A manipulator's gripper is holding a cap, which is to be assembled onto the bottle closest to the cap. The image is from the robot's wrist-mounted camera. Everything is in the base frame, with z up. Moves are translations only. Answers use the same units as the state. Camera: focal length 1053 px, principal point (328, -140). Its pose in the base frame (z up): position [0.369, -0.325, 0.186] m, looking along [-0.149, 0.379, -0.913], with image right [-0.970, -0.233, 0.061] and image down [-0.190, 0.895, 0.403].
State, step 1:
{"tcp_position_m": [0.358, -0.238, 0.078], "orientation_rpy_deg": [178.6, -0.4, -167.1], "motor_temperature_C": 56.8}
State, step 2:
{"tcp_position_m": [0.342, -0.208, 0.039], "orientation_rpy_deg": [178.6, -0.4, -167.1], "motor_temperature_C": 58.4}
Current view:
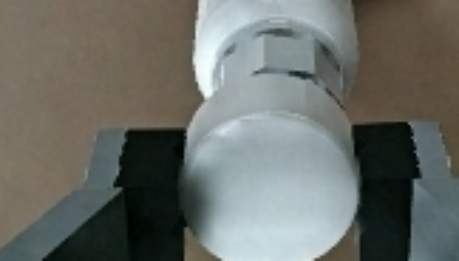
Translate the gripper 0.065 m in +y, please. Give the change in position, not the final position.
[0.000, 0.065, 0.000]

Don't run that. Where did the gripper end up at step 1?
[0.358, -0.238, 0.078]

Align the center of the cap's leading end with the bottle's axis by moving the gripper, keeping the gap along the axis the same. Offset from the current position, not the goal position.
[-0.002, 0.002, 0.000]
